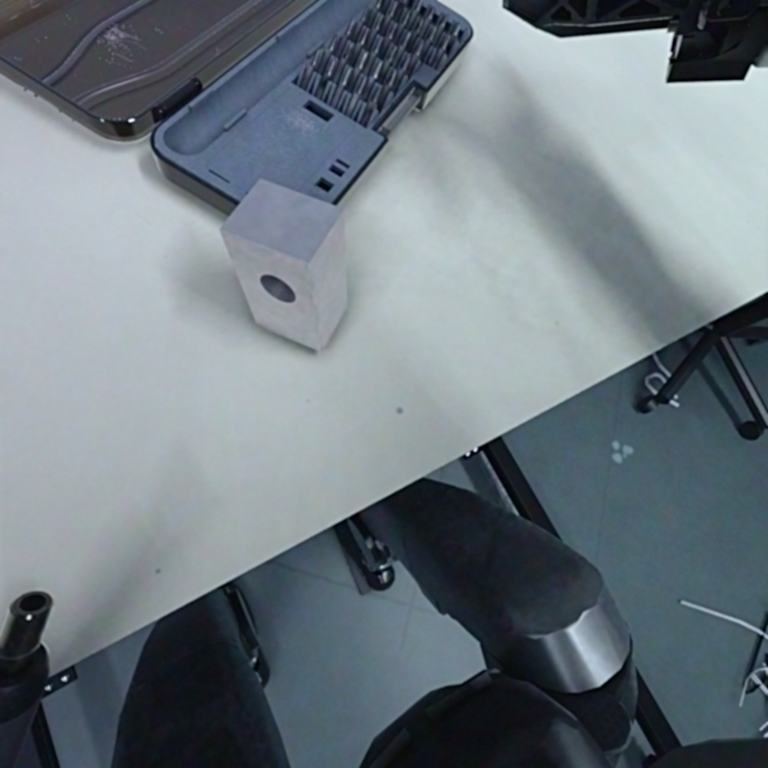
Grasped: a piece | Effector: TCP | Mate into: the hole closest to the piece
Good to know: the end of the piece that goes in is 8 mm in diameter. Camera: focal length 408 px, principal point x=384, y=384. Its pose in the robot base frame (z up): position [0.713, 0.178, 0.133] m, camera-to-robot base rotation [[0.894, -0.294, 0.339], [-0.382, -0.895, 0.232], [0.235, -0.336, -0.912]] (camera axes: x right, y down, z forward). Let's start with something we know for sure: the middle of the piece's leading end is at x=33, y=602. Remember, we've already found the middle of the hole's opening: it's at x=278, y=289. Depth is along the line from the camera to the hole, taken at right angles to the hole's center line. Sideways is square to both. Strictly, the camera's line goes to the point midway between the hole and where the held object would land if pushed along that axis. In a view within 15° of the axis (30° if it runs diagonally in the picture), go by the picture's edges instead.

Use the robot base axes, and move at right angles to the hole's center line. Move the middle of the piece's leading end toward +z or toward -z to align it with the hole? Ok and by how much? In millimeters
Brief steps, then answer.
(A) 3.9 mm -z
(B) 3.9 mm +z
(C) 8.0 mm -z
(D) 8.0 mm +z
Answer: Move to the right ≈ 6.3 mm, along [0.65, -0.69, -0.31]
Move further from the camera ≈ 6.4 mm, along [-0.22, 0.23, -0.95]
z: 6.3 × -0.31 + 6.4 × -0.95 = -8.0 mm
Answer: C
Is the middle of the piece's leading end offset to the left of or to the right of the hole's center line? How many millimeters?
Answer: left, 6.3 mm
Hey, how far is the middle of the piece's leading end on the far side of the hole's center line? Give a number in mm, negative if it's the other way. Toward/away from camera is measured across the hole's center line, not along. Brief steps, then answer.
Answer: Leading end at x=33, y=602, hole at x=278, y=289
Gap along the axis ≈ 101.8 mm
Pushed straight in, it lands at x=266, y=269
Its miss has a component of 9.4 px nearer to the camera
Scale that way ≈ 1.46 px/mm
Offset = 9.4 / 1.46 = 6.4 mm
Answer: -6.4
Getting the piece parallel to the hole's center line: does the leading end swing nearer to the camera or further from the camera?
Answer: further
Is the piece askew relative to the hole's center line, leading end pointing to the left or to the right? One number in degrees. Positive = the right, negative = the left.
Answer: -11
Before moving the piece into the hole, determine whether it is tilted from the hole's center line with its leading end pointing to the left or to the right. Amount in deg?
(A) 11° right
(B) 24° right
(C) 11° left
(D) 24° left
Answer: C
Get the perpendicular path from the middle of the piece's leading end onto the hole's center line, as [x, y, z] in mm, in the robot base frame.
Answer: [2.7, -2.9, -8.1]
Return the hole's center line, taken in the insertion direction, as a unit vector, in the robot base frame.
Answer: [0.73, 0.69, 0.00]
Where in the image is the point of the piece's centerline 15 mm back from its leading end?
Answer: x=14, y=655
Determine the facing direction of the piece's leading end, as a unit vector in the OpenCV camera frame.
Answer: [0.43, -0.89, -0.17]
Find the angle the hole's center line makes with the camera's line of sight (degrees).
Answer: 62°
